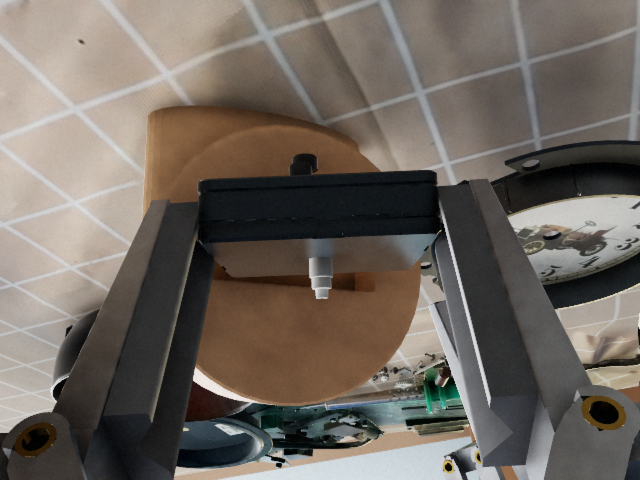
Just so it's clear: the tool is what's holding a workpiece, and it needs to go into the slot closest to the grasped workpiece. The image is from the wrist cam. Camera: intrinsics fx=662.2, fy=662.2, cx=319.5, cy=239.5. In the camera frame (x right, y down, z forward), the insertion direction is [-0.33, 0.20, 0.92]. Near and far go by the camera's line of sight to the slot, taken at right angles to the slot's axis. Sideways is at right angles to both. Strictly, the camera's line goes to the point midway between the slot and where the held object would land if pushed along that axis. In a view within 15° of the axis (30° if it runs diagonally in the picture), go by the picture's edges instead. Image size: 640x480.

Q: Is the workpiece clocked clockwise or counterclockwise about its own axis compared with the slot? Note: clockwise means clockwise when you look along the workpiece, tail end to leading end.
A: counterclockwise

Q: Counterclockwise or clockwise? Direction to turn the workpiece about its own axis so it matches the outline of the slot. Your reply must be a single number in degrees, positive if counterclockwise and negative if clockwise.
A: -4

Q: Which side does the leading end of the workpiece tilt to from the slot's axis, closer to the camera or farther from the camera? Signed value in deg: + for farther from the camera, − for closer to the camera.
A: 17

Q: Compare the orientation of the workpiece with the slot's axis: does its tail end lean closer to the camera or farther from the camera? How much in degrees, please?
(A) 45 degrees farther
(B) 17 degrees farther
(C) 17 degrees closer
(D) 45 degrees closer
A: C

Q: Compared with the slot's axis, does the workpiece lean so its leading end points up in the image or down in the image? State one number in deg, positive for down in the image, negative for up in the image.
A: 10

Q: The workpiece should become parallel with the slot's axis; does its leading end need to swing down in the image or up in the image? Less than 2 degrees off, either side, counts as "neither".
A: up

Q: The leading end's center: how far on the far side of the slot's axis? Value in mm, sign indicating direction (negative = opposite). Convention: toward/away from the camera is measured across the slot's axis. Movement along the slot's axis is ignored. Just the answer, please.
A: 2.3

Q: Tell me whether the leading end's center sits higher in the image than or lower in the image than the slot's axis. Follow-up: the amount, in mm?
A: 1.5 mm lower

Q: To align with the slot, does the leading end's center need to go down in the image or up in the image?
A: up
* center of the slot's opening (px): (294, 259)
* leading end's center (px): (319, 250)
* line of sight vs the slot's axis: 20 degrees
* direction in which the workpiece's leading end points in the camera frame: [0.00, 0.20, 0.98]

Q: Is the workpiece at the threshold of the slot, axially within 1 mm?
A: no
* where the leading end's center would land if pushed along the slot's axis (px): (302, 260)
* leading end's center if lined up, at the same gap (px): (311, 249)
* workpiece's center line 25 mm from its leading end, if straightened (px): (349, 233)
